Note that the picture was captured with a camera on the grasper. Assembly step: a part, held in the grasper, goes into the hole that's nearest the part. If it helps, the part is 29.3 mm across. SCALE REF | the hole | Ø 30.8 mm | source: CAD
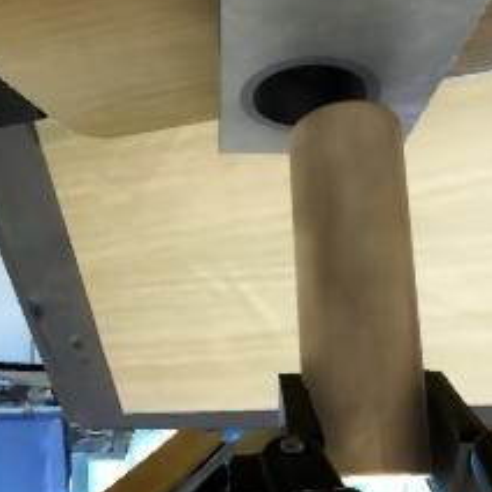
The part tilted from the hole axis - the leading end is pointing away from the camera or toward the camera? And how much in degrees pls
6° away
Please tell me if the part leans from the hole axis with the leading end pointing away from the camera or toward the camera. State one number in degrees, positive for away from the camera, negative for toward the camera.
6
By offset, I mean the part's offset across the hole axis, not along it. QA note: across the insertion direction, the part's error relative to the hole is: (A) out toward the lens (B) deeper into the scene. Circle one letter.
A
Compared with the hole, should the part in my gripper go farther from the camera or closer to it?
It should go farther from the camera.
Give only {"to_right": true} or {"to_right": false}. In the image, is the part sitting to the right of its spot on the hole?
{"to_right": true}
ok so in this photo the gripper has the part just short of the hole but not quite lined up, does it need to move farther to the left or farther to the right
farther to the left
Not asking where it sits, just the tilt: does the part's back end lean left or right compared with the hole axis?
Right
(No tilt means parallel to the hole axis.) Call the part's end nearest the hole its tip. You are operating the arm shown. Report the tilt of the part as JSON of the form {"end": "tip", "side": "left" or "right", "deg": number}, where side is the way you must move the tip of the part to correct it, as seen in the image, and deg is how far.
{"end": "tip", "side": "right", "deg": 3}
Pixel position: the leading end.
(344, 135)
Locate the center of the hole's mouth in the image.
(309, 98)
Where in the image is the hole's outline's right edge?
(367, 93)
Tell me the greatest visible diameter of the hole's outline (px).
115
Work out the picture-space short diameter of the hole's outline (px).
61
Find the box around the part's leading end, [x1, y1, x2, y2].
[288, 98, 401, 166]
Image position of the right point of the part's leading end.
(401, 128)
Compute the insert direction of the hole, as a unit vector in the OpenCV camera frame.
[-0.01, -1.00, 0.07]
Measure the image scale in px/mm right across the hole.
3.7
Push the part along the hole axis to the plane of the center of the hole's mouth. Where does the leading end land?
(343, 88)
